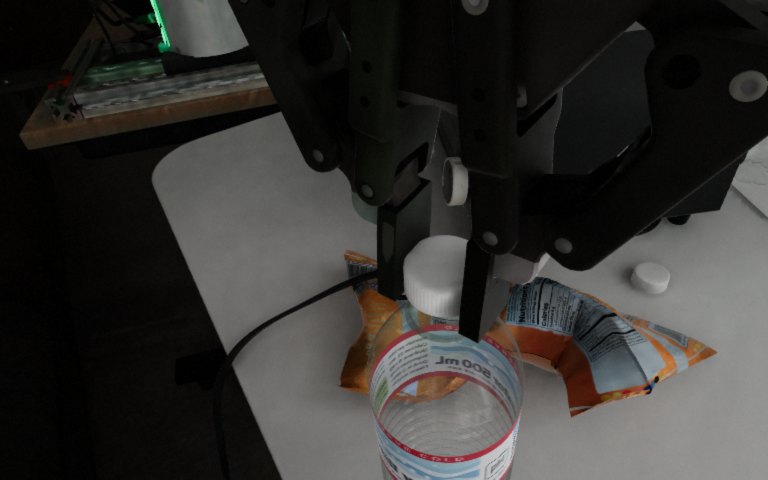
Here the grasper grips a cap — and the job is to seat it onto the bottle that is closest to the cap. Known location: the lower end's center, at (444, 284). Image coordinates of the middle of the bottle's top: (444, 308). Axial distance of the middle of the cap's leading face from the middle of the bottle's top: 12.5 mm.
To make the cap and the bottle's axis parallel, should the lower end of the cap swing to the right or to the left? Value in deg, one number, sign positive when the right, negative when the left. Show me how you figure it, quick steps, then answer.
Lower end at (444, 284)
10 mm back along its center line: (444, 264)
If it were straight, that would be at (444, 263)
The difference has a component of 0.3 px to the right
At about 3.11 px/mm, that's 0.3 / 3.11 = 0.1 mm
Its rear end leans asin(0.1 / 10) = 1° that way, so its lower end points to the left
So: 1

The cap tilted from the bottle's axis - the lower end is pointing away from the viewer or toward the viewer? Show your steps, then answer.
Lower end at (444, 284)
10 mm back along its center line: (444, 264)
If it were straight, that would be at (444, 263)
The difference has a component of 1.6 px toward the viewer
At about 2.12 px/mm, that's 1.6 / 2.12 = 0.8 mm
Its rear end leans asin(0.8 / 10) = 5° that way, so its lower end points away from the viewer
So: away

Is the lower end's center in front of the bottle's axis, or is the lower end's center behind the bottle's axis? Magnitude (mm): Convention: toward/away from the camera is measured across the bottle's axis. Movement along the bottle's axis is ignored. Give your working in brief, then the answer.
Lower end at (444, 284), bottle at (444, 308)
Gap along the axis ≈ 12.5 mm
Pushed straight on, it lands at (444, 309)
Its miss has a component of 0.9 px toward the viewer
Scale that way ≈ 2.13 px/mm
Offset = 0.9 / 2.13 = 0.4 mm
So: in front, 0.4 mm
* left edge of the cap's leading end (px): (403, 284)
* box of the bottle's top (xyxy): [404, 280, 484, 340]
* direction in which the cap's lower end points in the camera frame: [0.08, 0.71, 0.70]
